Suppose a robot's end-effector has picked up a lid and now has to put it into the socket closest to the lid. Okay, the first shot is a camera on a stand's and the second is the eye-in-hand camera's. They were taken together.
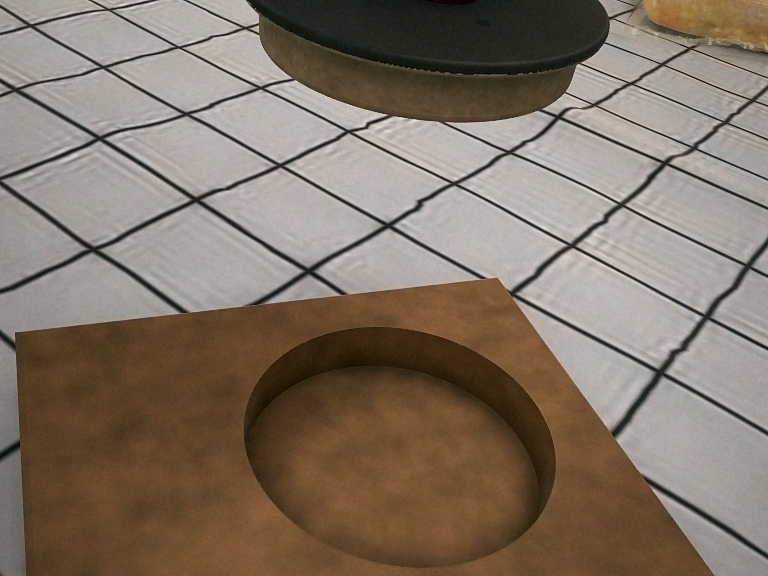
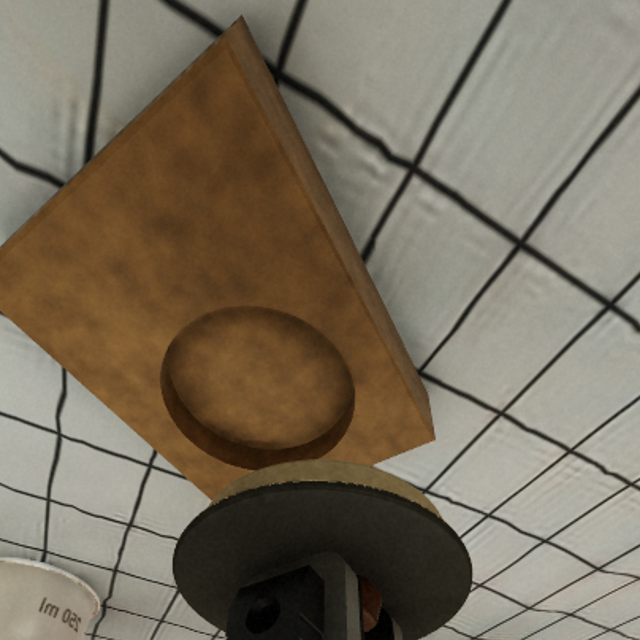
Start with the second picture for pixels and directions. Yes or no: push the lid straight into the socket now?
No. Shift the lid 20 mm to the left and 15 mm away from the viewer. Then push it straight in.
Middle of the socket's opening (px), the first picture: [401, 430]
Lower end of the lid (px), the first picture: [416, 51]
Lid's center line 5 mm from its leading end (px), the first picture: [420, 22]
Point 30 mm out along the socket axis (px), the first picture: [429, 313]
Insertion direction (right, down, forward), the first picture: [-0.15, 0.78, 0.61]
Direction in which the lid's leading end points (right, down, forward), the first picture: [-0.13, 0.78, 0.62]
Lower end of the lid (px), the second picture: [323, 548]
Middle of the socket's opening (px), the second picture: [258, 401]
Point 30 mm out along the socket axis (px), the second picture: [248, 467]
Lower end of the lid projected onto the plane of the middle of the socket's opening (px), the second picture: [328, 368]
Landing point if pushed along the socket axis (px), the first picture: [364, 344]

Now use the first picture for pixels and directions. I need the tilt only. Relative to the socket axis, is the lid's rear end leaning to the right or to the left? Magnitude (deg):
1° left
